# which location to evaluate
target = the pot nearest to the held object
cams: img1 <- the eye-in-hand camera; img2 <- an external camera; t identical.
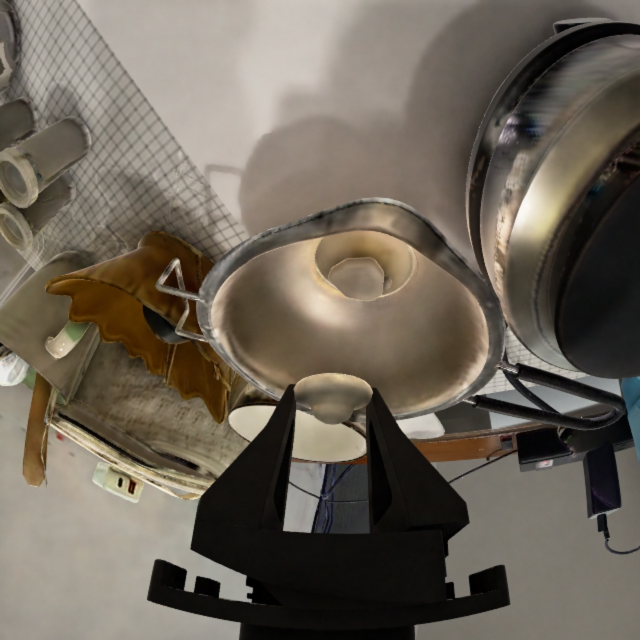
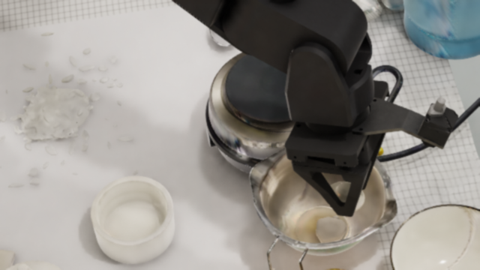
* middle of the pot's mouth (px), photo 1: (349, 355)
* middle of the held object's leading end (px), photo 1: (333, 387)
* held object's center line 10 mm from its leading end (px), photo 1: (332, 408)
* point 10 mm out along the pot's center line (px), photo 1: (345, 376)
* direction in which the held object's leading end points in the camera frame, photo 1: [0.04, -0.82, 0.57]
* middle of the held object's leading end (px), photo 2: (344, 199)
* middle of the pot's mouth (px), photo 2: (322, 192)
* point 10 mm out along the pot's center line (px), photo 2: (322, 185)
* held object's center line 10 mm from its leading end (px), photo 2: (346, 192)
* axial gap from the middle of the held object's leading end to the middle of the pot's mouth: 4 mm
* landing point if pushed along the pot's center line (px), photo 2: (344, 202)
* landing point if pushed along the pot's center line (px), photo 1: (334, 380)
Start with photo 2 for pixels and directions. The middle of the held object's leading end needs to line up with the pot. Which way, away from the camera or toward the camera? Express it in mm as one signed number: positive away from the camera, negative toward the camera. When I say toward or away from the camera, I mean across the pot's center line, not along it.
+12
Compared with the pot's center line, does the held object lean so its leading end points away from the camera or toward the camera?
toward
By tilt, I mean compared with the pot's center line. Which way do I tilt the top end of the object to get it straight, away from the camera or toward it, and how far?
Toward the camera, 6 degrees
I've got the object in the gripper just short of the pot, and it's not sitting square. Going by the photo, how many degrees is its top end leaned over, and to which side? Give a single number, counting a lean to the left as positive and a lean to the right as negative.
-8°
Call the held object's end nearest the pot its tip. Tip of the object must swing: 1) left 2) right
2
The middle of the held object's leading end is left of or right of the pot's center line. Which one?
right
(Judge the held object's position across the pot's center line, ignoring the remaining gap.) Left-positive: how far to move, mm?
20 mm
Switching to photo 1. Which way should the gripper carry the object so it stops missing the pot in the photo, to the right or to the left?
It should carry it to the right.
